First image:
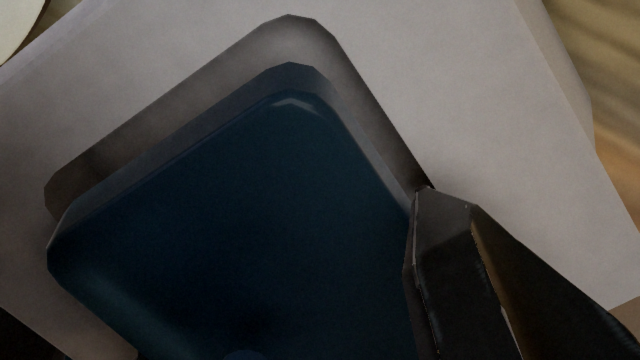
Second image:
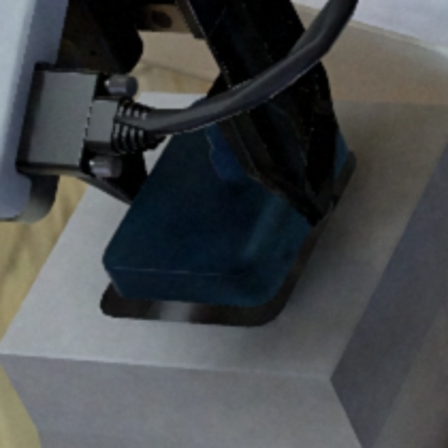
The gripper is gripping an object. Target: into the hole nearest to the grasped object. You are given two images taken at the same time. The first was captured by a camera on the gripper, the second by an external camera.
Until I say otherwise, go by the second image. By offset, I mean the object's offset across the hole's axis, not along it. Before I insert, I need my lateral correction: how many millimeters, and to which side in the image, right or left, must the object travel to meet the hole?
2 mm, left

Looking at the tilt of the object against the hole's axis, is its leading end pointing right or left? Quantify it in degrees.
right, 1 degree

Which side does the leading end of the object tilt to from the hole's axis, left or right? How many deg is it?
right, 1 degree

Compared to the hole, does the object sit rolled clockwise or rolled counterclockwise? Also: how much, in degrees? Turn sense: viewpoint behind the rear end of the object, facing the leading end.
clockwise, 1 degree
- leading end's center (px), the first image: (291, 271)
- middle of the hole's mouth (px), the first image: (292, 249)
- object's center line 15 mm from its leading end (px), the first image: (293, 339)
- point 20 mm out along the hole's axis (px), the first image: (293, 341)
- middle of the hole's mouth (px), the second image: (232, 226)
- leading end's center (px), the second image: (236, 213)
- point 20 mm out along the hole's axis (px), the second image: (204, 168)
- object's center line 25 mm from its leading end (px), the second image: (199, 142)
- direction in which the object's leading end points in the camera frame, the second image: [0.32, 0.63, 0.71]
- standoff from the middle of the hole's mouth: 3 mm
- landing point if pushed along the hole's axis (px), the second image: (240, 221)
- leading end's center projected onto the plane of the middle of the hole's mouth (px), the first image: (291, 260)

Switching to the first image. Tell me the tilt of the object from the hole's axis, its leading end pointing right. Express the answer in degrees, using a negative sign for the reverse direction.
0

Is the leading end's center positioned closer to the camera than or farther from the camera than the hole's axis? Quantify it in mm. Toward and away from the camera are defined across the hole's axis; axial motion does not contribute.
farther, 2 mm

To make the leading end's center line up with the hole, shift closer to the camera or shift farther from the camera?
closer
